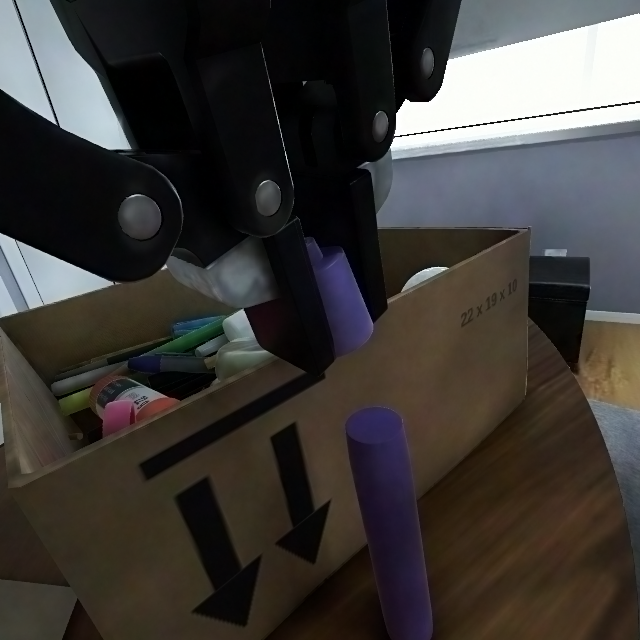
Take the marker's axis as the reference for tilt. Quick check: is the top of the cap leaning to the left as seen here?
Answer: Yes.

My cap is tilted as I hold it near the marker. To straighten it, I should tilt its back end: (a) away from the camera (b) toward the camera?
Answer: a

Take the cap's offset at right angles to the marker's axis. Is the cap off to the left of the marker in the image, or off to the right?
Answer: It's off to the left.

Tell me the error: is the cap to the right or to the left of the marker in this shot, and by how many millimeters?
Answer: To the left, 3.9 millimeters

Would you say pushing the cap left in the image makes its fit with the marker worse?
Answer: Yes
